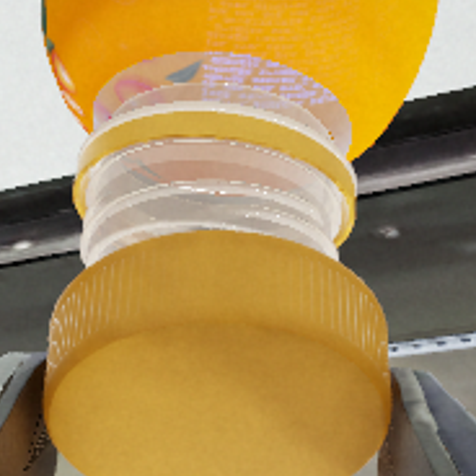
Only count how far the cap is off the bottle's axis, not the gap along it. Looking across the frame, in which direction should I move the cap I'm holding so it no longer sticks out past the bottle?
To the left.

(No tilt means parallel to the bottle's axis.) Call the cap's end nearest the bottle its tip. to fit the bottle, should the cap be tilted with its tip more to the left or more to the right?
right

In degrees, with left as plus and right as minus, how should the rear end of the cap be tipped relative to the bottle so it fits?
+3.4°

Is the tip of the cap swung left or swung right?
It's swung left.

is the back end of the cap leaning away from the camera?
no

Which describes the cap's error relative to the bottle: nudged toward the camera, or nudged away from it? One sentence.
It's nudged toward the camera.

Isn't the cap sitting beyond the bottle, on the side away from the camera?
No

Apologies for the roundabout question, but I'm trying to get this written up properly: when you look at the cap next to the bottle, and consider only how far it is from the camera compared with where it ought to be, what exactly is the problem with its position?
It's too close to the camera
